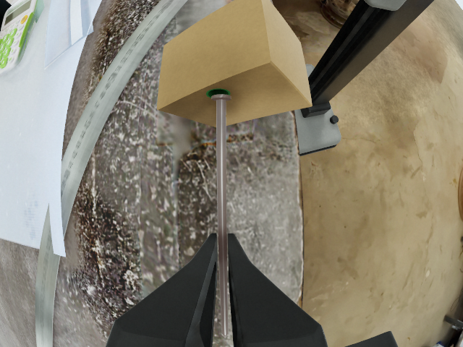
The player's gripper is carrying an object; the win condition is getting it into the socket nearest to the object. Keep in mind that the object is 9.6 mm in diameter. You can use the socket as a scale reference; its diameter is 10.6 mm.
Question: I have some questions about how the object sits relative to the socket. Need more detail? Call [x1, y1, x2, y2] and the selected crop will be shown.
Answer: [180, 70, 280, 170]
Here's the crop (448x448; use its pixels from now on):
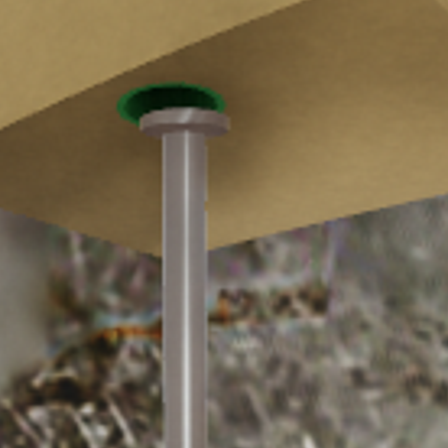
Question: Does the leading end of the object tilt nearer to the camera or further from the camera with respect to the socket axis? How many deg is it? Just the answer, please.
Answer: nearer, 13 degrees
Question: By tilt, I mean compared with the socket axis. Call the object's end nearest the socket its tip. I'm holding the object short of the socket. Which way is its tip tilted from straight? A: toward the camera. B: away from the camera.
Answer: A
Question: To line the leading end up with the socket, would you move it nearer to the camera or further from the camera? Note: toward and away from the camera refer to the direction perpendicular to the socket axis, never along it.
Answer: further
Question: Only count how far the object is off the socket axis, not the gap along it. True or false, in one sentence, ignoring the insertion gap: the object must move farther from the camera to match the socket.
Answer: True, it must move farther from the camera.
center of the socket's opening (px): (170, 107)
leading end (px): (184, 109)
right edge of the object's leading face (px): (228, 109)
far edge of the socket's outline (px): (171, 126)
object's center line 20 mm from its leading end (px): (184, 289)
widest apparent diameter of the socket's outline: 93 px
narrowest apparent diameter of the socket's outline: 40 px
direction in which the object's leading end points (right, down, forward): [0.00, -0.99, -0.14]
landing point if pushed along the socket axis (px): (184, 99)
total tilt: 13 degrees
